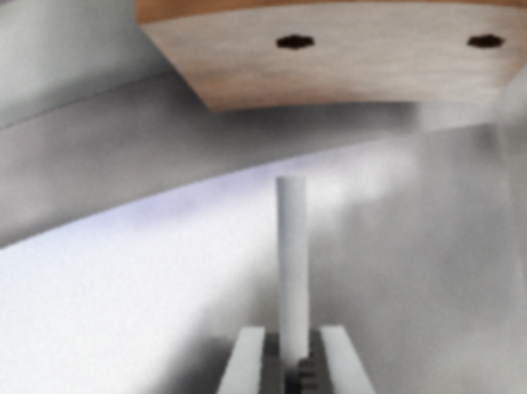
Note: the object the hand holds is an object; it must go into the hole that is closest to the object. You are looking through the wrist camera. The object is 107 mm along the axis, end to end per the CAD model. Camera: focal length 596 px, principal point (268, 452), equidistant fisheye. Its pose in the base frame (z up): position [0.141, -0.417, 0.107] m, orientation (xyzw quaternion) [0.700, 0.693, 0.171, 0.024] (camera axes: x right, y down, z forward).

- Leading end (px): (291, 176)
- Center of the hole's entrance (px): (294, 42)
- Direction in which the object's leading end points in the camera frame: [-0.03, -0.89, -0.45]
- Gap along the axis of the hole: 18.2 mm
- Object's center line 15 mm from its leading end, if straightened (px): (297, 289)
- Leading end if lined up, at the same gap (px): (303, 173)
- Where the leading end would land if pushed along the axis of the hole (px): (282, 48)
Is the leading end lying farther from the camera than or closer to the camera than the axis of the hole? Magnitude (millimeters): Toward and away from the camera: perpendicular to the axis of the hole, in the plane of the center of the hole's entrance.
1.9 mm farther
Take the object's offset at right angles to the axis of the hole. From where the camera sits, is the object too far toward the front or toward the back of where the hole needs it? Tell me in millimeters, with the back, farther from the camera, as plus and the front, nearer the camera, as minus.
+1.9 mm
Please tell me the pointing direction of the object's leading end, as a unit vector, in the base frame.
[-0.98, -0.09, 0.18]
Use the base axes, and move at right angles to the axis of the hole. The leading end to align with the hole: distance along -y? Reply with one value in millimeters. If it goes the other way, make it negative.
-1.1
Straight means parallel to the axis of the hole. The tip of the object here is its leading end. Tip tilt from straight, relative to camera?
10° toward the camera.
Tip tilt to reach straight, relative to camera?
10° away from the camera.
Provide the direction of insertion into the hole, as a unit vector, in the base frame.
[-1.00, -0.08, 0.00]
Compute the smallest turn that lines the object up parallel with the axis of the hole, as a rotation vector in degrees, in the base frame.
[1, -10, -1]
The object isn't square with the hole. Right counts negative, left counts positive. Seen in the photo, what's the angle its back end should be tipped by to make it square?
-2°
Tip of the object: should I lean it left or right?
Left.
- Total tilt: 10°
